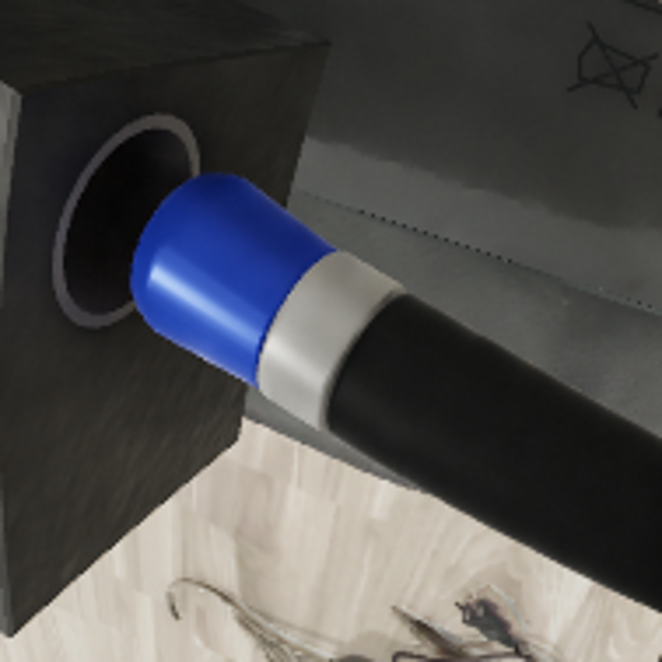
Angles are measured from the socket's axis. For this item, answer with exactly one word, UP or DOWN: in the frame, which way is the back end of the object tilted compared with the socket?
DOWN
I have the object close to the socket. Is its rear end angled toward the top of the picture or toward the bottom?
Bottom
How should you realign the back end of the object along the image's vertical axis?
Tilt it up
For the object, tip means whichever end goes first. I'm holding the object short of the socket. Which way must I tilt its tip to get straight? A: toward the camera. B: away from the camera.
B
